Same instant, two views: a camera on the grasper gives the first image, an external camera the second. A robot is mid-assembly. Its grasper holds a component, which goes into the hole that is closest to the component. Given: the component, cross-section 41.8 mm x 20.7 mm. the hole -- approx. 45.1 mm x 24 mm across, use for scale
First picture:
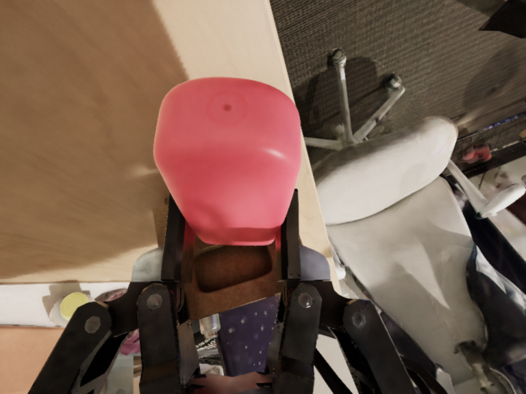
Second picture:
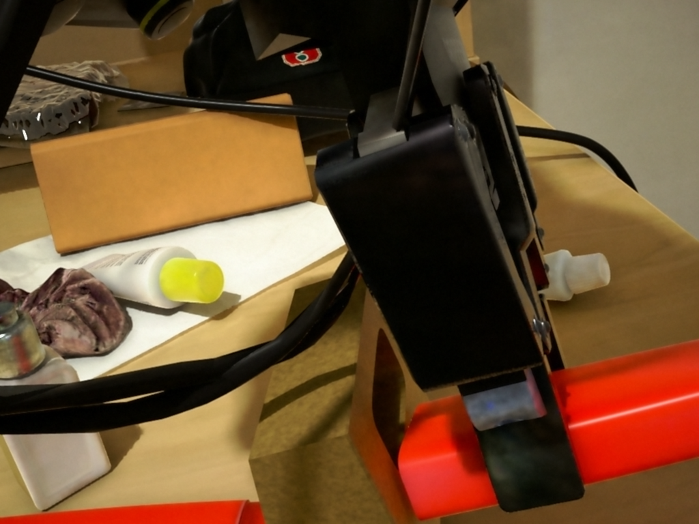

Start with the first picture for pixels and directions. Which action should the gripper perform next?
Swing the component's back end 3° left, pivoting on its leading end. Roll it 17° counterclockwise, as seen from its back end. Shift the component 3.3 mm left and 19.5 mm down in the image. Then guide it straight in.
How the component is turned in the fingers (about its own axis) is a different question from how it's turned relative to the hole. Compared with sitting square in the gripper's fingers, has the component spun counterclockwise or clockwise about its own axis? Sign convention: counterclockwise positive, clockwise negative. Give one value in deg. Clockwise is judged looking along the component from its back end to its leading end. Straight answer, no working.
-1
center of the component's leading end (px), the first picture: [237, 227]
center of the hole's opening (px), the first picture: [231, 262]
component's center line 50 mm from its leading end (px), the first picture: [235, 199]
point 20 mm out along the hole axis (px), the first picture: [227, 258]
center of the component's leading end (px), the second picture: [420, 458]
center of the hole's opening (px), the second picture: [390, 395]
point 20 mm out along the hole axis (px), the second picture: [456, 377]
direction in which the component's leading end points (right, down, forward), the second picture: [-0.91, 0.29, 0.31]
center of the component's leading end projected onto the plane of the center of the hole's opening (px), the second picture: [411, 460]
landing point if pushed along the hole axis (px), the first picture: [238, 228]
